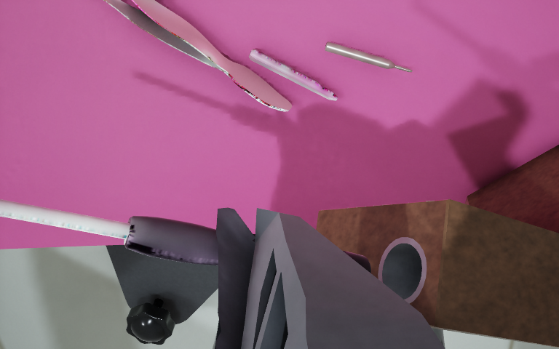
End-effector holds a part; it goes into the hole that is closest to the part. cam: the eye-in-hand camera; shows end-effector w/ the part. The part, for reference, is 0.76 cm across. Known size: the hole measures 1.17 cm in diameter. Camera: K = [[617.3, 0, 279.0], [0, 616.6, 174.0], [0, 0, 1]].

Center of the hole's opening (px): [401, 271]
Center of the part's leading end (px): [362, 273]
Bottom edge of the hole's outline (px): [396, 299]
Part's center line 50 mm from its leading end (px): [110, 228]
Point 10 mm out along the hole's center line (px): [364, 263]
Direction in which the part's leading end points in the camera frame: [0.89, 0.22, 0.41]
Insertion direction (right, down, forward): [0.83, 0.24, 0.50]
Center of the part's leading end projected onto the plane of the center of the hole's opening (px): [400, 281]
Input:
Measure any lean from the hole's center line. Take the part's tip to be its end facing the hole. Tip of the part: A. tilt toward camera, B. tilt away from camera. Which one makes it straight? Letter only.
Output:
B
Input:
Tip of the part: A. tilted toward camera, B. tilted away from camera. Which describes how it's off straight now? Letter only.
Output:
A
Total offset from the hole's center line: 2.1 mm
